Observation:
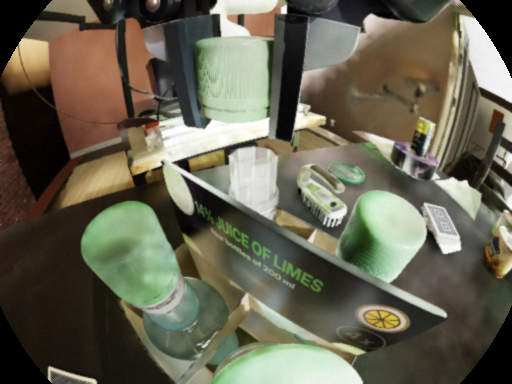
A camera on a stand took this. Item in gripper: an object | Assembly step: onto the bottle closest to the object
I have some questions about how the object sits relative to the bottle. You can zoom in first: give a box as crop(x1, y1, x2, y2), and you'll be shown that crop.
crop(130, 10, 360, 240)
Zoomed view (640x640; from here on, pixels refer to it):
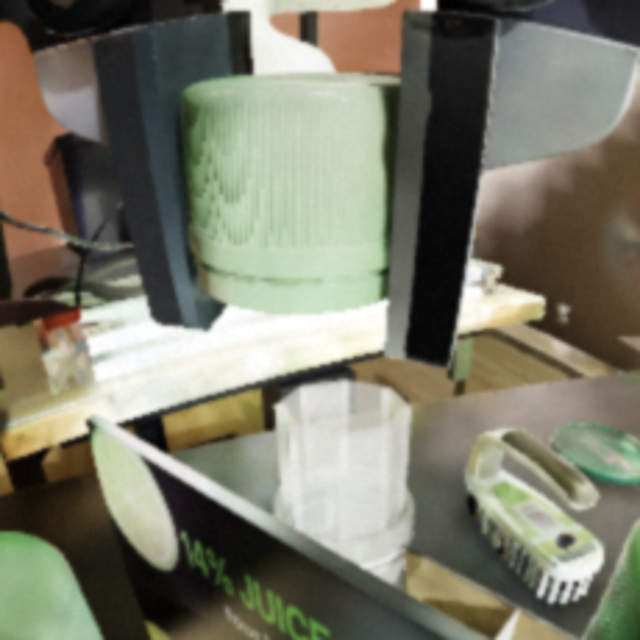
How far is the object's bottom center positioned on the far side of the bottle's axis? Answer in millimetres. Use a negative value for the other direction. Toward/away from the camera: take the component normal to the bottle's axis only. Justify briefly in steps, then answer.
Bottom at (305, 267), bottle at (342, 405)
Gap along the axis ≈ 23.2 mm
Pushed straight on, it lands at (311, 436)
Its miss has a component of 30.0 px towards the camera
Scale that way ≈ 3.14 px/mm
Offset = 30.0 / 3.14 = 9.6 mm
So: -9.6
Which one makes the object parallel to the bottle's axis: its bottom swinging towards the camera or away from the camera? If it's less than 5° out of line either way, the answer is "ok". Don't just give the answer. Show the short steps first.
If it were straight, the object would be seen about 79° from end-on
It's seen about 67° from end-on
Its tail end leans 79 - 67 = 12° towards the camera, so its bottom points away from the camera
So: Towards
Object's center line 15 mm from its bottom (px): (304, 145)
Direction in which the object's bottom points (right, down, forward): [-0.03, 0.66, 0.75]
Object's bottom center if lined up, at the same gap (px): (341, 254)
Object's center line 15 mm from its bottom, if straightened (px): (302, 143)
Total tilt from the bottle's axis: 13°
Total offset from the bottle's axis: 10.6 mm
